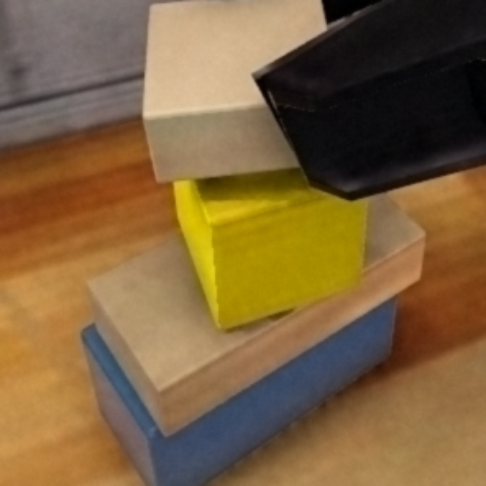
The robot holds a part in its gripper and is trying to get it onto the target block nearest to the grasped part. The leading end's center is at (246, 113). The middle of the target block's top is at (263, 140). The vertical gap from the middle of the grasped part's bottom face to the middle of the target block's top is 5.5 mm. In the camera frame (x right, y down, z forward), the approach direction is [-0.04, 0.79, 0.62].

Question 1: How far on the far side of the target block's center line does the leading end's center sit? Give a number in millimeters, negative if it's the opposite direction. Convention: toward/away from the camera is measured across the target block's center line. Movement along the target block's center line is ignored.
1.0
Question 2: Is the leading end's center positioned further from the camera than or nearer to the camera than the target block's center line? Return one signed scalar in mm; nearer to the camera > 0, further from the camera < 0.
-1.0
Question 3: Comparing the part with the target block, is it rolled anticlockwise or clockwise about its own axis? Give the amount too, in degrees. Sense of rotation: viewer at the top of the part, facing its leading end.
Clockwise, 15°
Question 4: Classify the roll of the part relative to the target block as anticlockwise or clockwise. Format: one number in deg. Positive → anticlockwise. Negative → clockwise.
-15
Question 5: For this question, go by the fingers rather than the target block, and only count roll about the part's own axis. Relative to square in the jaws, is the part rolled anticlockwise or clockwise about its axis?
Clockwise
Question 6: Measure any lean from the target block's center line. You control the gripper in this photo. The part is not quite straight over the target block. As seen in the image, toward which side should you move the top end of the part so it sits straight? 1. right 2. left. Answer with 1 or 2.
1
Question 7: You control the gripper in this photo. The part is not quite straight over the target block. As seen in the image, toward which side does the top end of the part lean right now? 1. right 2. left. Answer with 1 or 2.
2
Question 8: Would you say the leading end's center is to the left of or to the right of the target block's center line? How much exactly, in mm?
Left, 2.6 mm
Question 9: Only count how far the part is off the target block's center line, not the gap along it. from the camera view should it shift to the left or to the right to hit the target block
to the right
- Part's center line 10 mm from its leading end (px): (240, 66)
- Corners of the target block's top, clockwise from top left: (162, 106), (308, 73), (372, 177), (208, 223)
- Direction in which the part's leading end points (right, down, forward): [0.02, 0.79, 0.62]
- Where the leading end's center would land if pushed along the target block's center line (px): (247, 137)
